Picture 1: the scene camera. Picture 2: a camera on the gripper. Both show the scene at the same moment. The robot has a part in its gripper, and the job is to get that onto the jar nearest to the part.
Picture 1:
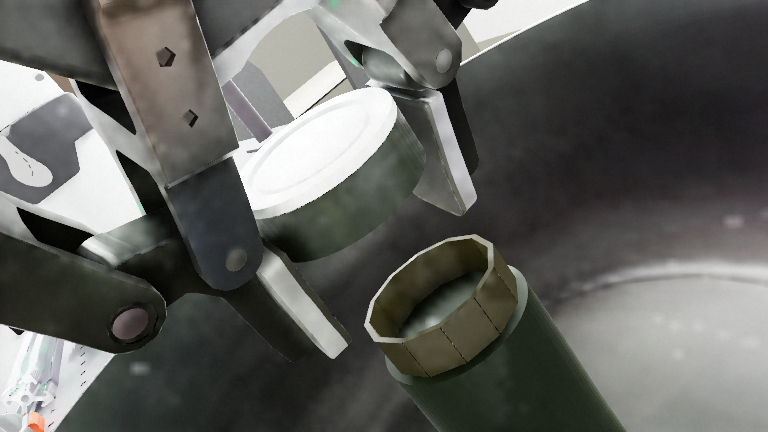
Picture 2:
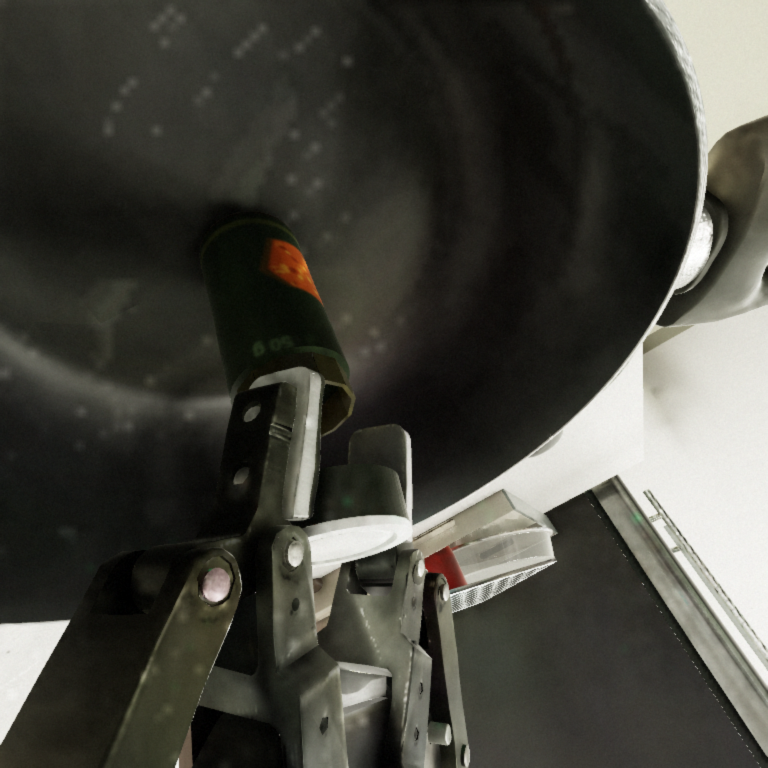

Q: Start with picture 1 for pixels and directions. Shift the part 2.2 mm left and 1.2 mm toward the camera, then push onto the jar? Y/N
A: No. That move goes the wrong way. Tilt the part's rear end 8° away from the camera, pivoting on its leading end. Shift the part 2.2 mm right and 1.2 mm toward the camera. Then push it straight on.
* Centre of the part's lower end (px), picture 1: [346, 196]
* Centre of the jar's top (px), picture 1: [427, 285]
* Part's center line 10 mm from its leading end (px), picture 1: [321, 162]
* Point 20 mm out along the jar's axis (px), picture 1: [378, 221]
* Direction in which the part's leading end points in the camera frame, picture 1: [0.52, 0.72, 0.47]
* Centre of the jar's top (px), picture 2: [301, 416]
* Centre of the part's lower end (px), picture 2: [329, 495]
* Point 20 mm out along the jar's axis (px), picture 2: [319, 471]
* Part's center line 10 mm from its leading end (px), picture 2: [335, 531]
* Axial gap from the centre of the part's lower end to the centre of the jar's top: 28.8 mm
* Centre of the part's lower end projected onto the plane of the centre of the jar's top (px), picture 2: [302, 412]
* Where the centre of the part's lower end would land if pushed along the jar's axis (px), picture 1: [418, 288]
